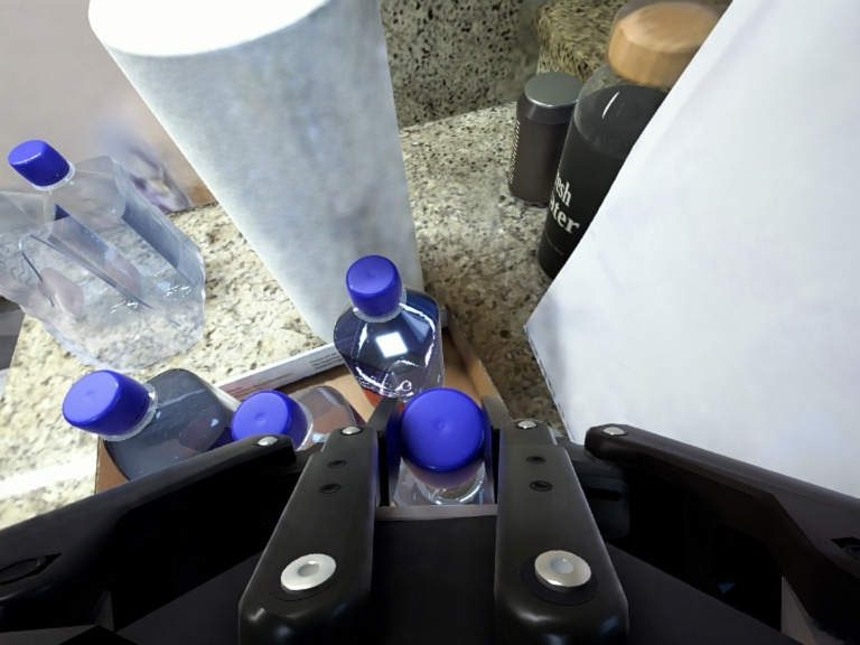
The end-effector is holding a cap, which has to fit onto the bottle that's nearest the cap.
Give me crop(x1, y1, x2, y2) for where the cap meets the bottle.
crop(380, 370, 530, 520)
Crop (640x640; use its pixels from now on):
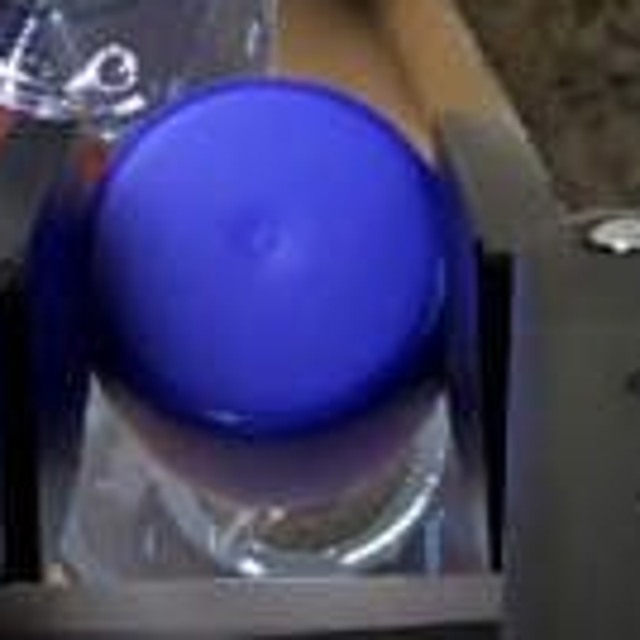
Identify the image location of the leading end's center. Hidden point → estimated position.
[274, 334]
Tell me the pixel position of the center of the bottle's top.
[289, 393]
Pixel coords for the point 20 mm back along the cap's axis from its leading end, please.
[265, 249]
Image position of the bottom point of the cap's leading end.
[276, 516]
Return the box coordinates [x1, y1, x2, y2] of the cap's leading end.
[104, 174, 446, 514]
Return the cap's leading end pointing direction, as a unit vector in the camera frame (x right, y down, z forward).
[0.06, 0.58, 0.81]
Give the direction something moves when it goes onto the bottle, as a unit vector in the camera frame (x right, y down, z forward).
[0.08, 0.48, 0.88]
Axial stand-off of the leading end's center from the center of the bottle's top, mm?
Unclear from nearly end-on: about 13 to 32 mm. A side view would settle it.
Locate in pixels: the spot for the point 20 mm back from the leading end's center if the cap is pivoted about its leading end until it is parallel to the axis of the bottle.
[262, 281]
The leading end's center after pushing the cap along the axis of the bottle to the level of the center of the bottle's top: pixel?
[288, 393]
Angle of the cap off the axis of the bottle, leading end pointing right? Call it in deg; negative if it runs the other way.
-0.8
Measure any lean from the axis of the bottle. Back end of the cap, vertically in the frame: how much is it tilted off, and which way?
7.1°, up
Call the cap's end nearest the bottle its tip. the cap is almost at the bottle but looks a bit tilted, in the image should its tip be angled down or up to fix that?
its tip should be angled up.
